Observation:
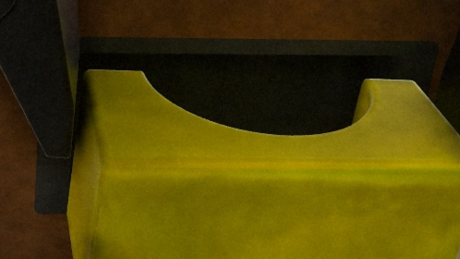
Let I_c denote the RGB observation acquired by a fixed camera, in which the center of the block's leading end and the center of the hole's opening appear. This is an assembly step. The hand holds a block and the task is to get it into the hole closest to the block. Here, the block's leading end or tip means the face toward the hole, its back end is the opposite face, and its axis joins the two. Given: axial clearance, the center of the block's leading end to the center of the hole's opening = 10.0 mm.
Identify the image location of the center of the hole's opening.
(238,127)
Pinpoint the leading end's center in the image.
(242,144)
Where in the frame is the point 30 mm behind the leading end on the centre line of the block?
(288,244)
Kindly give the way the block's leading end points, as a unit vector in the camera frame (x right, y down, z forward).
[-0.23, -0.43, 0.88]
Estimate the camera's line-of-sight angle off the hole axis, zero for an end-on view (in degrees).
33°
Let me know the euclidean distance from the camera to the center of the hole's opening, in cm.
19.1 cm
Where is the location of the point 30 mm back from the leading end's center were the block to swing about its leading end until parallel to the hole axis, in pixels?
(284,246)
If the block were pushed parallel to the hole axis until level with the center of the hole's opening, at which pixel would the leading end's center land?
(231,117)
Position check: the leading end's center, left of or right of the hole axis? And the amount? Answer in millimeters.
left, 0.4 mm
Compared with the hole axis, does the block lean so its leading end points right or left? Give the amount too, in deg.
left, 1°
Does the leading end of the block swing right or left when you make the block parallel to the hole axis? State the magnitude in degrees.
right, 1°
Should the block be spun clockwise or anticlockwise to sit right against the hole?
anticlockwise
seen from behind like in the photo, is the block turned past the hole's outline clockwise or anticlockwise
clockwise
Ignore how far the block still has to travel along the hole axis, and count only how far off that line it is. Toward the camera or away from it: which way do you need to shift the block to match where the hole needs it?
Away
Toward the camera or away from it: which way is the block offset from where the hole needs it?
Toward
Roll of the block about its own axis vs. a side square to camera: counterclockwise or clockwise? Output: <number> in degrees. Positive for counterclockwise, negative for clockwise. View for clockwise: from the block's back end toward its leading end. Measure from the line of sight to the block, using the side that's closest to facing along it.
-30
